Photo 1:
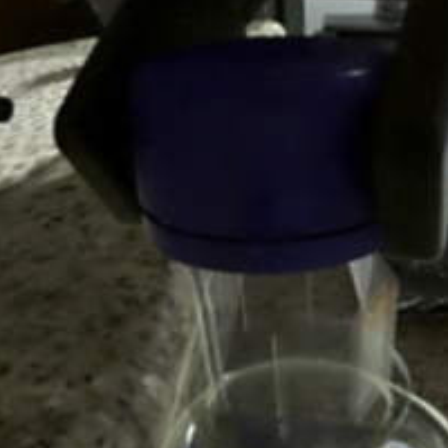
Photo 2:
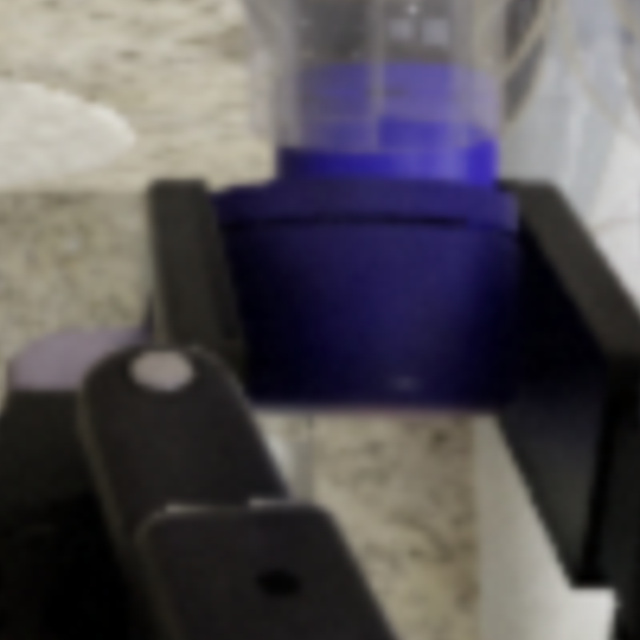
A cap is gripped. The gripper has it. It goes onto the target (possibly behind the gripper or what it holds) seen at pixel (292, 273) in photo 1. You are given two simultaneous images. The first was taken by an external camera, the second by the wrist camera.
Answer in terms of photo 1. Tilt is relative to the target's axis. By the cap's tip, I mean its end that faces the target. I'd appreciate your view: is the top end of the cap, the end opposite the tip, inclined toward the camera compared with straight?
No
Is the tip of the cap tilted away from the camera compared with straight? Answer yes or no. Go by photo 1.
no
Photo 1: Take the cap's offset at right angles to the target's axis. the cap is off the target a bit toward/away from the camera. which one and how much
away, 2.7 mm
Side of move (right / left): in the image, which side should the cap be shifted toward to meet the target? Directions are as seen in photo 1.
Right
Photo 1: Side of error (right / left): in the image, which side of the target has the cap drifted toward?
Left
